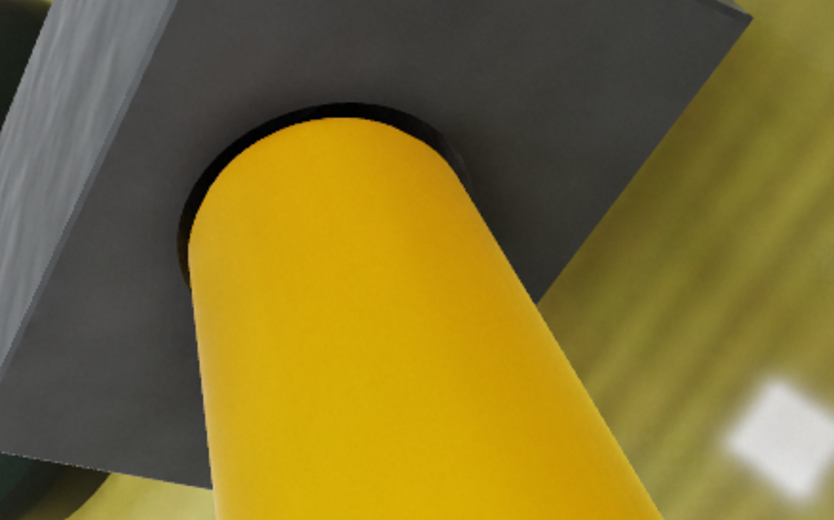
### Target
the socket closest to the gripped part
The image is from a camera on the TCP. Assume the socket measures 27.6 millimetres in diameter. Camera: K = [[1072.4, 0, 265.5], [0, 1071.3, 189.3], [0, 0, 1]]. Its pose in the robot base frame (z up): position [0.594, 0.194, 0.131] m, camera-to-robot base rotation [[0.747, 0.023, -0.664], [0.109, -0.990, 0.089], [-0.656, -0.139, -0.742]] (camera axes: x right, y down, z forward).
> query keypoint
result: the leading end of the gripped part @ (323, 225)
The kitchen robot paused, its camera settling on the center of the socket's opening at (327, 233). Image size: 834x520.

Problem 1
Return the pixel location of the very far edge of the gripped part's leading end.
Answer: (356, 316)
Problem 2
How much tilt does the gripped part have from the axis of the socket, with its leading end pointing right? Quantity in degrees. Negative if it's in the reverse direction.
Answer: 1
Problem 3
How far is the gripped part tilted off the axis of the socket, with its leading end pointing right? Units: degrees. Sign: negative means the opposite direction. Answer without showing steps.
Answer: 1
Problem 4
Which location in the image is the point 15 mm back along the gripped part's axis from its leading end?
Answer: (361, 339)
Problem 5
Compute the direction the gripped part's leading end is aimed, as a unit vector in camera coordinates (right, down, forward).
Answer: [-0.15, -0.56, 0.81]
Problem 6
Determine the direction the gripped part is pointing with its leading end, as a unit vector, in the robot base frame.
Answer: [-0.67, 0.61, -0.43]
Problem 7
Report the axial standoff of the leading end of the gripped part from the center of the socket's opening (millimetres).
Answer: 1.7
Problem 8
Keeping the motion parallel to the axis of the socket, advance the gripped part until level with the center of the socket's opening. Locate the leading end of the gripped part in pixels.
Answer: (319, 213)
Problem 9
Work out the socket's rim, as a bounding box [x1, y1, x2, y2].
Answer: [177, 103, 472, 344]
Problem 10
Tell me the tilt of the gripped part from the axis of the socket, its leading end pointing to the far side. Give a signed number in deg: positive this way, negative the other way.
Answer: 1
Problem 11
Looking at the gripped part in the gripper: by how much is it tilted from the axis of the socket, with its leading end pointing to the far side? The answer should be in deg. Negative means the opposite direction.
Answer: 1
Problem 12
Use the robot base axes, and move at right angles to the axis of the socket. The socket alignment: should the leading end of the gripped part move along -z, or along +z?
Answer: -z
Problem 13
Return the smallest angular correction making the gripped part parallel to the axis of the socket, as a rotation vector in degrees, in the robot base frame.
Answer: [1, 1, 0]
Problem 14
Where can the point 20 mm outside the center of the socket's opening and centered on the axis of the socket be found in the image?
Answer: (384, 391)
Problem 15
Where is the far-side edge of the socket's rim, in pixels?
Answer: (364, 334)
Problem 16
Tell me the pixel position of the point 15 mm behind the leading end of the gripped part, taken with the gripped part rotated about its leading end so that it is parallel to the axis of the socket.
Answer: (365, 340)
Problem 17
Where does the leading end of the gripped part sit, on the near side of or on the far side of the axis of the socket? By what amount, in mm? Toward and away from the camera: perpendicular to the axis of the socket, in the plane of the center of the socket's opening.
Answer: 2.5 mm to the near side
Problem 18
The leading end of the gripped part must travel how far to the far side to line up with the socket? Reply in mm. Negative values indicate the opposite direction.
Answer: 2.5
